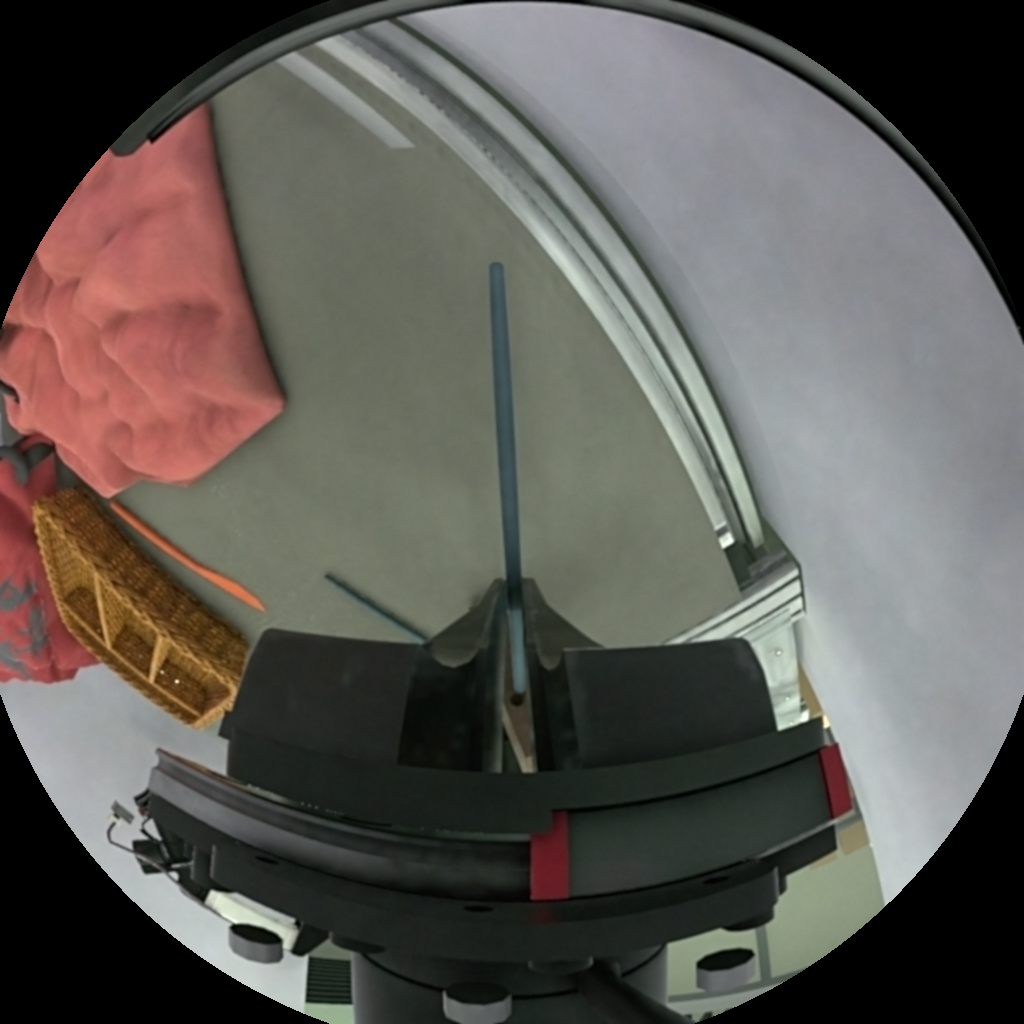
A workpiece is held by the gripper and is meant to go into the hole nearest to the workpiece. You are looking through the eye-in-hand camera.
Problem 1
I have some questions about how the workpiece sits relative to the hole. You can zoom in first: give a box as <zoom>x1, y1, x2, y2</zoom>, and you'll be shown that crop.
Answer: <zoom>460, 640, 560, 740</zoom>
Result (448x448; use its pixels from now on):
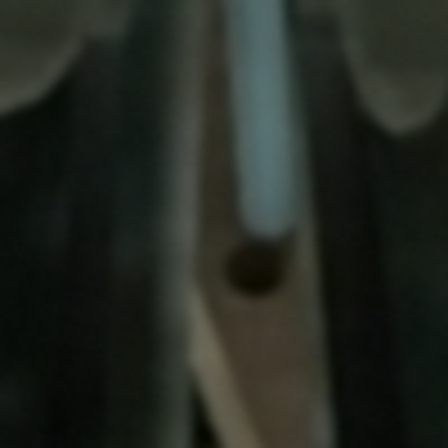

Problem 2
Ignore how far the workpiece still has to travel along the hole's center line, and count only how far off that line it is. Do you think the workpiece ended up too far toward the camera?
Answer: No

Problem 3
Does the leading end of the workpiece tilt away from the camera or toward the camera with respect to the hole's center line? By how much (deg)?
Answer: away, 0.3°

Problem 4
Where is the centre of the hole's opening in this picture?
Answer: (256, 269)

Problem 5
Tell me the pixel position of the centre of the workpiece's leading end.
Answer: (270, 215)

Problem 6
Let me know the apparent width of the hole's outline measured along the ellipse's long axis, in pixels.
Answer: 68 px

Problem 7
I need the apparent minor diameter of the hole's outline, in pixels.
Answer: 58 px

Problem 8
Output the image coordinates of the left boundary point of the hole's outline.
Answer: (222, 271)

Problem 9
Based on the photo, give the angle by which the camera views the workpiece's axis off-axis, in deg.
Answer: 27.9°

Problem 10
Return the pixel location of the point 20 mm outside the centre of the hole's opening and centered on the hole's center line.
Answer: (250, 194)

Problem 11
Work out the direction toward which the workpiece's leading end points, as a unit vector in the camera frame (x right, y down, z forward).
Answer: [0.04, 0.82, 0.58]

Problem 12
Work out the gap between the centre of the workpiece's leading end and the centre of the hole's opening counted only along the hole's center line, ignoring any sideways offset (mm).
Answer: 2.9 mm

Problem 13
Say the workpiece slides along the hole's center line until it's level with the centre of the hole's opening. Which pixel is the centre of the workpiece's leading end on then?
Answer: (271, 226)

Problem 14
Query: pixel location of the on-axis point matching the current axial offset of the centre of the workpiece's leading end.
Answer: (255, 259)

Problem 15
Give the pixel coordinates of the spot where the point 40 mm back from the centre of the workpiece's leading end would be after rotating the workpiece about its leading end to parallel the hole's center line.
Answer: (260, 40)

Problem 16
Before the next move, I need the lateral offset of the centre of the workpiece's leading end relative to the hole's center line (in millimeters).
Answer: 6.5 mm
